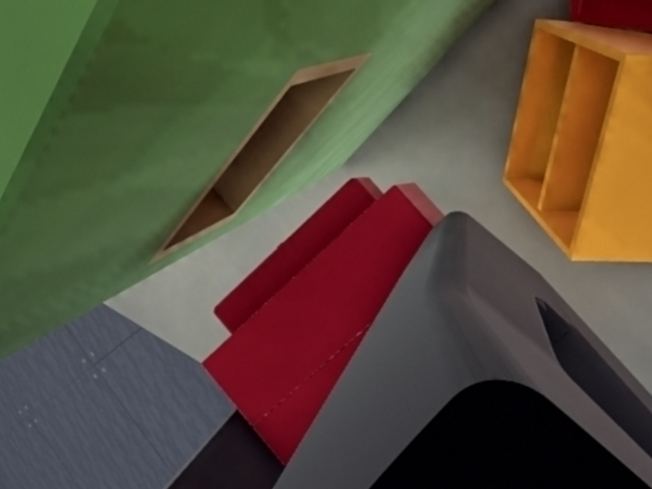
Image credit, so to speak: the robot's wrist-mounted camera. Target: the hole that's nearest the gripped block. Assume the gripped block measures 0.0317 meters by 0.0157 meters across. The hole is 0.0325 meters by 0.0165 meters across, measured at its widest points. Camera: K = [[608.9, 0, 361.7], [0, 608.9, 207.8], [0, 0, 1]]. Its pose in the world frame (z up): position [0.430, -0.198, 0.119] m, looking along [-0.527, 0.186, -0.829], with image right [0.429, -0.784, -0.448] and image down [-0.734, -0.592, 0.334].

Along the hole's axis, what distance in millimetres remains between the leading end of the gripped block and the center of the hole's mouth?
11.4 mm

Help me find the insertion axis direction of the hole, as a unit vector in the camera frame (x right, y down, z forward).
[-0.67, -0.74, 0.06]

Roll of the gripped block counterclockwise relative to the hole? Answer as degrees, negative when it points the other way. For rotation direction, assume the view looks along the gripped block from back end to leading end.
-20

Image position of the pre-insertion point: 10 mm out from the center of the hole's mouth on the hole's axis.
x=306, y=216

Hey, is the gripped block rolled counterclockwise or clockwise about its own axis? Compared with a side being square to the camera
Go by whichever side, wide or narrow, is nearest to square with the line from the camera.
counterclockwise

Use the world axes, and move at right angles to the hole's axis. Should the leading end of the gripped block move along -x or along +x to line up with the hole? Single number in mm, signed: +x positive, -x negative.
0.3

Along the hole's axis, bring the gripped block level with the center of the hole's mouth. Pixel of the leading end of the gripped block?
x=230, y=174

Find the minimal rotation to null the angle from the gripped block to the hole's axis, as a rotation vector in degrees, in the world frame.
[2, 0, -1]

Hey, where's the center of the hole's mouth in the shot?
x=257, y=161

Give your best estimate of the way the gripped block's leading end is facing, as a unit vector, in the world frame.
[0.21, 0.98, -0.04]

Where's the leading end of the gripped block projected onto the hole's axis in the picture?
x=313, y=224

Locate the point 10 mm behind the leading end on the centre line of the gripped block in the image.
x=342, y=301

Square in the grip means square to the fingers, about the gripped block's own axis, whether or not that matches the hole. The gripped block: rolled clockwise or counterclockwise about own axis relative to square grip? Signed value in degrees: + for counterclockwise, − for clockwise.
-11

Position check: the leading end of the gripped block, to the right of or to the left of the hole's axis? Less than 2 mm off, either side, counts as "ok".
left

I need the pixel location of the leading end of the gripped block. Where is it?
x=290, y=241

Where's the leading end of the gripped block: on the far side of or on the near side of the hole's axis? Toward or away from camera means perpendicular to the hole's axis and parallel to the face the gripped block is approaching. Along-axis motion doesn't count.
near side

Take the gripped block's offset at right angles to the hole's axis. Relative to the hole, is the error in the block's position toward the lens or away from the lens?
Toward the lens

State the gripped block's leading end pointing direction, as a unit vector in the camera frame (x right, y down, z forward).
[-0.66, -0.74, 0.10]

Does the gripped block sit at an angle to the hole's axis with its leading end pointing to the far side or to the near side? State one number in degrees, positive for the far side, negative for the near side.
2

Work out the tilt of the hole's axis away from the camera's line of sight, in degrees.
77
